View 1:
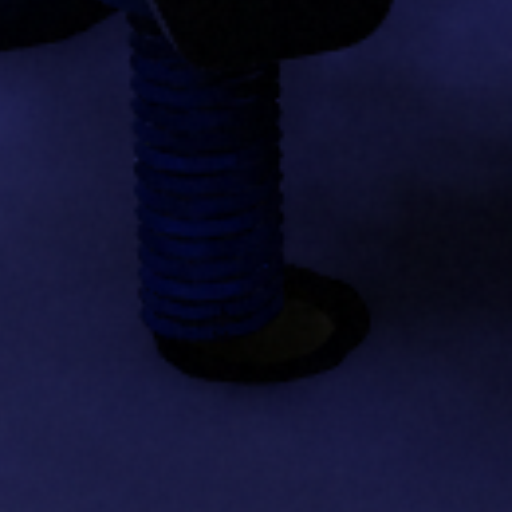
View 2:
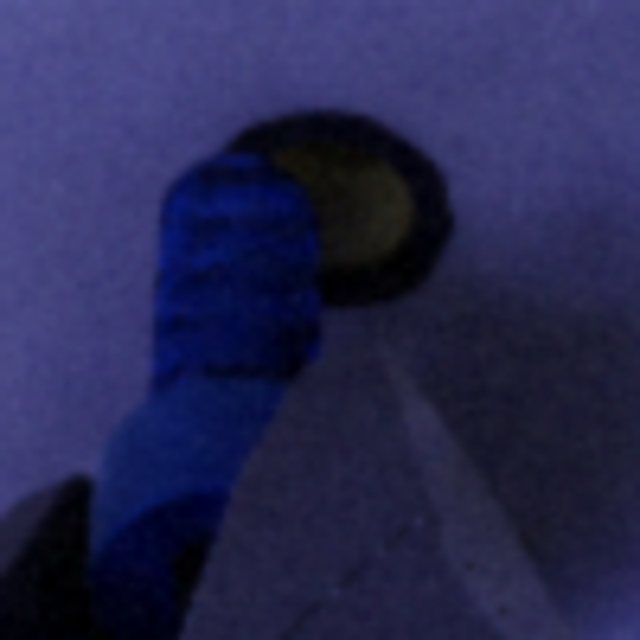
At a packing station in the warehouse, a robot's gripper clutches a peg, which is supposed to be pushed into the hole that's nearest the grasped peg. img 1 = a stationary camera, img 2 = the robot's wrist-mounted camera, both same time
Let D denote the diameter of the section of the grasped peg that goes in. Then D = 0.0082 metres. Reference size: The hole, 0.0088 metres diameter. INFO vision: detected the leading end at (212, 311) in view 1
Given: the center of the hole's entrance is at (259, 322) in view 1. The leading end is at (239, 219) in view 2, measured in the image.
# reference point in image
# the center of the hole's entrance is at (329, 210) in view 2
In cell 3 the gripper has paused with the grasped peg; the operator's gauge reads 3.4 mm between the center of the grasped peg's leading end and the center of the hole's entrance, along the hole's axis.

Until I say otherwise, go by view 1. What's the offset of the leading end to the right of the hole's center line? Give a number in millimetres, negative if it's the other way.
-2.7
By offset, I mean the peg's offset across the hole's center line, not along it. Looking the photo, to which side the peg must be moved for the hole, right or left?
Right
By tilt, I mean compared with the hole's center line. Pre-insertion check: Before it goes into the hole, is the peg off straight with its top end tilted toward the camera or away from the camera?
Its top end is tilted 5° away from the camera.
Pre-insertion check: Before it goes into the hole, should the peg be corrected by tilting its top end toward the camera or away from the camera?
Its top end should be tilted 5° toward the camera.
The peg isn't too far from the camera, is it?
No, it isn't.
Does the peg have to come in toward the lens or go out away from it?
out
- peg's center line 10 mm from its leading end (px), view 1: (207, 151)
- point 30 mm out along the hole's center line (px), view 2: (275, 613)
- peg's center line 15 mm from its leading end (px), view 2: (235, 407)
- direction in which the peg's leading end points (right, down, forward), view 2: [0.04, -0.46, 0.89]
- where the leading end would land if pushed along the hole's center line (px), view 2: (246, 180)
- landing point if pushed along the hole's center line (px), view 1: (214, 360)
